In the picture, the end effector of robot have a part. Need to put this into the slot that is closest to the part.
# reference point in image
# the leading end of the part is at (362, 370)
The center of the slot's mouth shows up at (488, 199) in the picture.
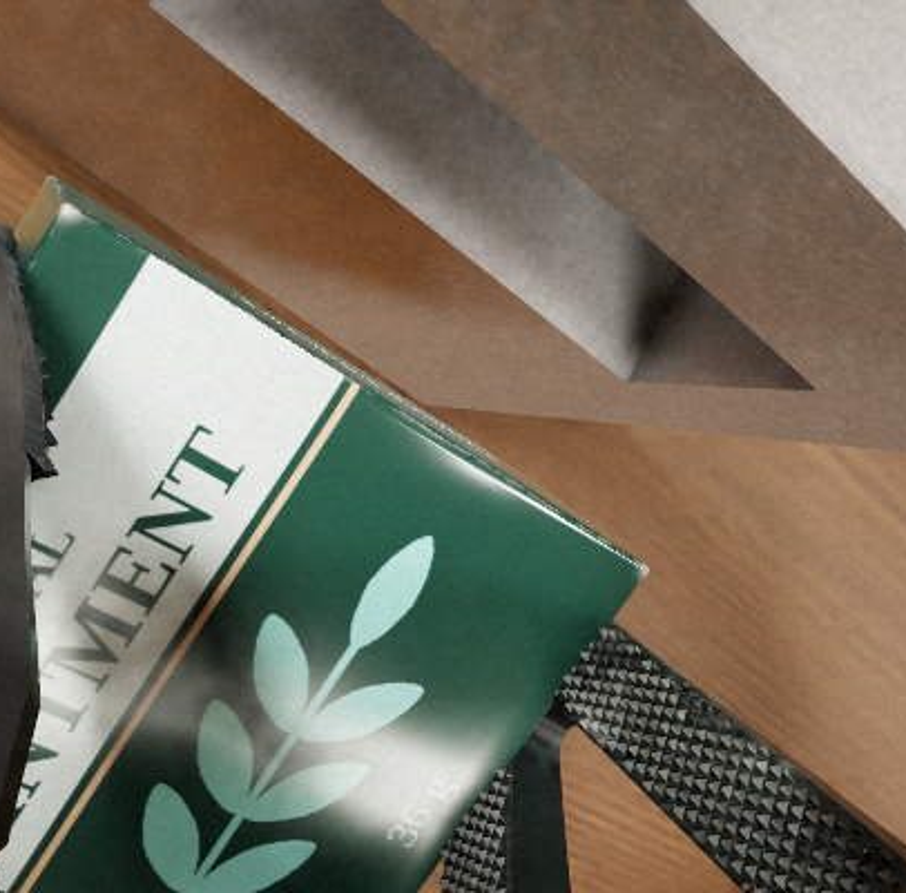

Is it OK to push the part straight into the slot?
Not yet. Swing the part's back end 4° right and 15° towards the camera, pivoting on its leading end. Shift the part 2.7 mm right. Then guide it straight in.
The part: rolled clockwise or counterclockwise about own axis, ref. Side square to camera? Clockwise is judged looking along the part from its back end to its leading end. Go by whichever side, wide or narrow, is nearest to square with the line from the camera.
Clockwise
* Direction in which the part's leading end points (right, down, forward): [0.54, -0.83, -0.12]
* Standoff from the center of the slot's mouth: 20.3 mm
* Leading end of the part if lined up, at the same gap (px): (388, 383)
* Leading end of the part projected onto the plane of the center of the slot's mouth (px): (463, 186)
